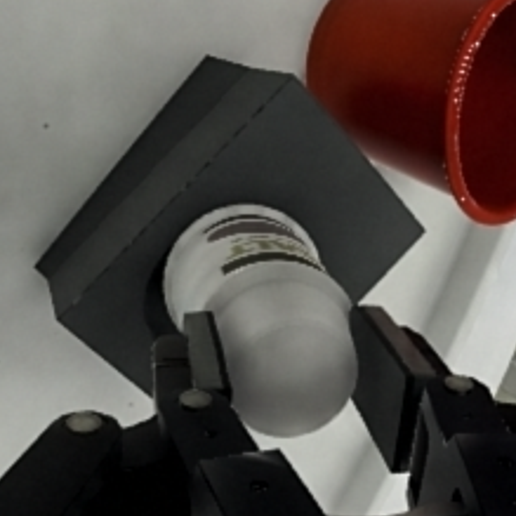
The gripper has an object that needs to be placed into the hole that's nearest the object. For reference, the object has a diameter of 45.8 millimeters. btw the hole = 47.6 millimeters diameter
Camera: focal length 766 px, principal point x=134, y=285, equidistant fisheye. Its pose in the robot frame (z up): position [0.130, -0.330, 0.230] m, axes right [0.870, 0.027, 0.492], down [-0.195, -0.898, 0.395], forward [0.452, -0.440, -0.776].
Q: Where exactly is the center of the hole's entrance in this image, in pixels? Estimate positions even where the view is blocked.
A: x=222, y=301
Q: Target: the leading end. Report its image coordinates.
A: x=242, y=281
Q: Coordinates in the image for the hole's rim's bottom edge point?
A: x=219, y=374
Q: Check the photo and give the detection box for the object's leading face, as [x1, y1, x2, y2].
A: [163, 204, 319, 355]
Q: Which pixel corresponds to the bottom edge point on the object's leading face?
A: x=239, y=355
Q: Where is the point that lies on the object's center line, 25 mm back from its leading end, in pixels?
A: x=258, y=311
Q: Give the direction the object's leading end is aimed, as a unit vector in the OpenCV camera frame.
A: [-0.02, -0.31, 0.95]
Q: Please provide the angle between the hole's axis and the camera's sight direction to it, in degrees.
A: 26 deg
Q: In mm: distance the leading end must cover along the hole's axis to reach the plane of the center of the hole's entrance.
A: 5.7 mm
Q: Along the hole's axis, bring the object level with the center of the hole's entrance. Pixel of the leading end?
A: x=237, y=275
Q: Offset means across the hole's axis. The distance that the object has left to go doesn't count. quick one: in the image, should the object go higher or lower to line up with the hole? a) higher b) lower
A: b
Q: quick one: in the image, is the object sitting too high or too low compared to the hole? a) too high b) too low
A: a
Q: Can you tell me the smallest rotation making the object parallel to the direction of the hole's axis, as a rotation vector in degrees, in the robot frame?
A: [1, 8, -1]
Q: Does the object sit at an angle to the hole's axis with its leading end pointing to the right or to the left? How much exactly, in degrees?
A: Right, 9 deg
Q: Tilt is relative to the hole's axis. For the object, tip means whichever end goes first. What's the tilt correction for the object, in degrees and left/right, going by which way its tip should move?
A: 9° left
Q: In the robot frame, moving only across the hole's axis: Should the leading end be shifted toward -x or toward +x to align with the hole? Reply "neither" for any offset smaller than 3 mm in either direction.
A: -x
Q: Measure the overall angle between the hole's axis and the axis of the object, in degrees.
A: 9 deg
